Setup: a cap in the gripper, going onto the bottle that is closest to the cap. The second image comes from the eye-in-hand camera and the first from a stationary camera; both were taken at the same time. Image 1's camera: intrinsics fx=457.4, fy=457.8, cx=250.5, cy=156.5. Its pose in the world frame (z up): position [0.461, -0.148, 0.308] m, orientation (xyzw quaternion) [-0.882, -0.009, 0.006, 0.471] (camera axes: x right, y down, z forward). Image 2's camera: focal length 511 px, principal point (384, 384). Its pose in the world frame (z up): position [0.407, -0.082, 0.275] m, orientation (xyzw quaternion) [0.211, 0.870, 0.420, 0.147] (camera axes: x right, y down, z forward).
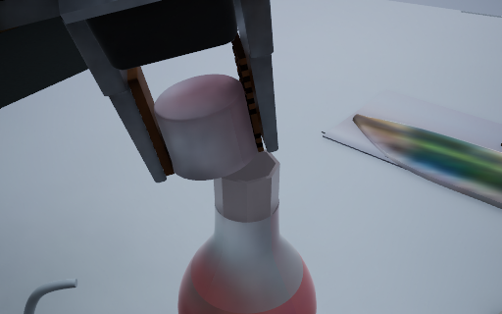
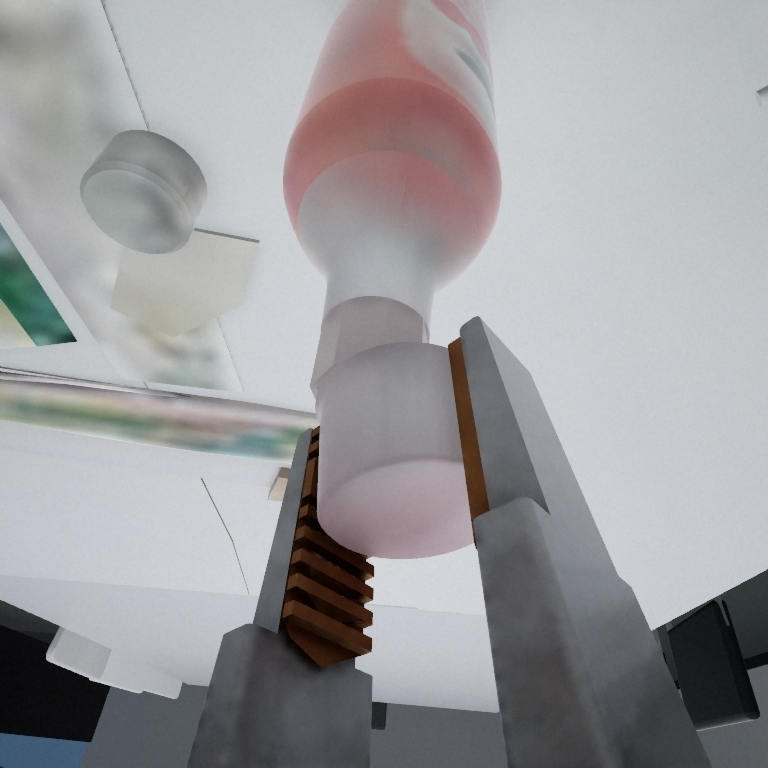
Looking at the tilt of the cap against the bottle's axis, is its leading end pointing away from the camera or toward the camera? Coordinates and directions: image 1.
Away

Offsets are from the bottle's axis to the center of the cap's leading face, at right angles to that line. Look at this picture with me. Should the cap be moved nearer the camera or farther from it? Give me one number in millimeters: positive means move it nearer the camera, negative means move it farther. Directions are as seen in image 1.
-3.8 mm

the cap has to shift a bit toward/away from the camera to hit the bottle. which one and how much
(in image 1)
away, 3.8 mm

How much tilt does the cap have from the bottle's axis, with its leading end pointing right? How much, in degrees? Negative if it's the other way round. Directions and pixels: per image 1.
11

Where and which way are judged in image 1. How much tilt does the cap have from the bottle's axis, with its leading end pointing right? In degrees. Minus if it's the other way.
11

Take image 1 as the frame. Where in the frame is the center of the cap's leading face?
(213, 151)

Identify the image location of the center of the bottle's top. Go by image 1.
(246, 163)

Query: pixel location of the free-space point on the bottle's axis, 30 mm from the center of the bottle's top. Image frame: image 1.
(245, 88)

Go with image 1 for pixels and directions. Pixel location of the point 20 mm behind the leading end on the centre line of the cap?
(199, 101)

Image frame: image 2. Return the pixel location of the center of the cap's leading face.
(402, 407)

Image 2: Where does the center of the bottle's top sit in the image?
(367, 398)

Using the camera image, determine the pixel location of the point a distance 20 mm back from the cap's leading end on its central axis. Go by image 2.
(413, 503)

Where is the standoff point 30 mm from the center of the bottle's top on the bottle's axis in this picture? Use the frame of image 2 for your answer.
(351, 539)

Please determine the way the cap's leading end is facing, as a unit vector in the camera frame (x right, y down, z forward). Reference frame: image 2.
[-0.06, -0.71, 0.70]

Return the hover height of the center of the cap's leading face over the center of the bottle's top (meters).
0.0084 m

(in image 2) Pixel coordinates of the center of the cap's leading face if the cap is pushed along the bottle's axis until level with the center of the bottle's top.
(404, 371)

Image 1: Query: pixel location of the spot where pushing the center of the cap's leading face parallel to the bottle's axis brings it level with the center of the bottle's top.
(215, 170)
